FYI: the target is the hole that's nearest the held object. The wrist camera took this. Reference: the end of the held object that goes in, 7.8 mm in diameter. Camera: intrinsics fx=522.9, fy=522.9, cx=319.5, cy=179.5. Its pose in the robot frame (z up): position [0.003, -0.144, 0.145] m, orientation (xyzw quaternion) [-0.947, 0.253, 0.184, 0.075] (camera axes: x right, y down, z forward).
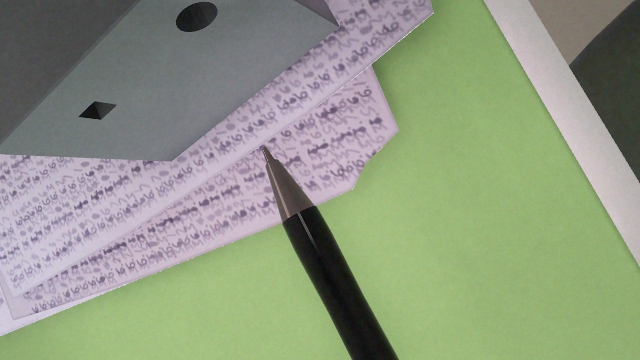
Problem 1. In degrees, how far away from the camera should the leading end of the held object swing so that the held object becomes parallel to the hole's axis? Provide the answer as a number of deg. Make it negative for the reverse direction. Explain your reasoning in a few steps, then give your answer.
If it were straight, the held object would be seen about 70° from end-on
It's seen about 73° from end-on
Its back end leans 73 - 70 = 3° farther from the camera, so its leading end points closer to the camera
Final answer: +3
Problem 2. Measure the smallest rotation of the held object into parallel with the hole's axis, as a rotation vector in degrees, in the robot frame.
[-3, 0, 0]
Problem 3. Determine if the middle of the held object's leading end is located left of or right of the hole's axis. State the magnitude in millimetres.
right, 0.2 mm
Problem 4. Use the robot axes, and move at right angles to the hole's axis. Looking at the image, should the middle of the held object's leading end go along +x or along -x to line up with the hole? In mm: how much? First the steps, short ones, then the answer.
Move right ≈ -0.2 mm, along [0.92, 0.00, -0.39]
Move farther from the camera ≈ -2.1 mm, along [-0.39, 0.00, -0.92]
x: -0.2 × 0.92 + -2.1 × -0.39 = 0.6 mm
Final answer: +x, 0.6 mm
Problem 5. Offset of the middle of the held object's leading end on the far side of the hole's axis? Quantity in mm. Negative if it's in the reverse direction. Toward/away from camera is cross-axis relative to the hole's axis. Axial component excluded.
+2.1
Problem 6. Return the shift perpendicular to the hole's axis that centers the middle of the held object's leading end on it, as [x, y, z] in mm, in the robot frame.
[0.6, 0.0, 2.0]
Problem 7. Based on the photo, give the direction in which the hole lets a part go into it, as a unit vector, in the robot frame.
[0.00, 1.00, 0.00]
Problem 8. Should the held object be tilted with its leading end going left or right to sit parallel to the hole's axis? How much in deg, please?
right, 1°
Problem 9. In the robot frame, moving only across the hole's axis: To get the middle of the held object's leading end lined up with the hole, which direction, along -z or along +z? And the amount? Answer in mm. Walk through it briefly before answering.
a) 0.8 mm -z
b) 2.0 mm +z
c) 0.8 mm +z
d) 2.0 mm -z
Move right ≈ -0.2 mm, along [0.92, 0.00, -0.39]
Move farther from the camera ≈ -2.1 mm, along [-0.39, 0.00, -0.92]
z: -0.2 × -0.39 + -2.1 × -0.92 = 2.0 mm
Final answer: b
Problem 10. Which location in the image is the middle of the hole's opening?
[197, 17]
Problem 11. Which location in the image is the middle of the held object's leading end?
[263, 146]
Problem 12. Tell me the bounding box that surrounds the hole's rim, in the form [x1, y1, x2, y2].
[175, 1, 217, 32]
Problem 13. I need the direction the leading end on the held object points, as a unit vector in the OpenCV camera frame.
[-0.47, -0.86, 0.19]
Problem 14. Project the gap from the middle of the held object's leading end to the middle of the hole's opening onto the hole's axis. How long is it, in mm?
32.0 mm
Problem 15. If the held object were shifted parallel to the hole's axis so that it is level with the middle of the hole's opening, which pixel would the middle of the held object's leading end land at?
[200, 22]
